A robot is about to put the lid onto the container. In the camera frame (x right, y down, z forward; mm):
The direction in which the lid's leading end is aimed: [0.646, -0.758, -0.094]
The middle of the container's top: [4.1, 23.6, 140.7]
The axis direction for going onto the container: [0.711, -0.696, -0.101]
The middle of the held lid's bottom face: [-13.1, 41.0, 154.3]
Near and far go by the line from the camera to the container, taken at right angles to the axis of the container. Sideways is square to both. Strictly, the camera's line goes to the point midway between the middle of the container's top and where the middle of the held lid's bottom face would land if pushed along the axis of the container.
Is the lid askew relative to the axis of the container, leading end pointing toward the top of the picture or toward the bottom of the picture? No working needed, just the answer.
up

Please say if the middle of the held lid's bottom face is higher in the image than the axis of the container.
yes

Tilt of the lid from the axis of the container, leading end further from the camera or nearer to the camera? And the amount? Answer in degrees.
nearer, 0.3°

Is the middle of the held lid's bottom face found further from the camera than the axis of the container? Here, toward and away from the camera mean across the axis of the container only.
yes
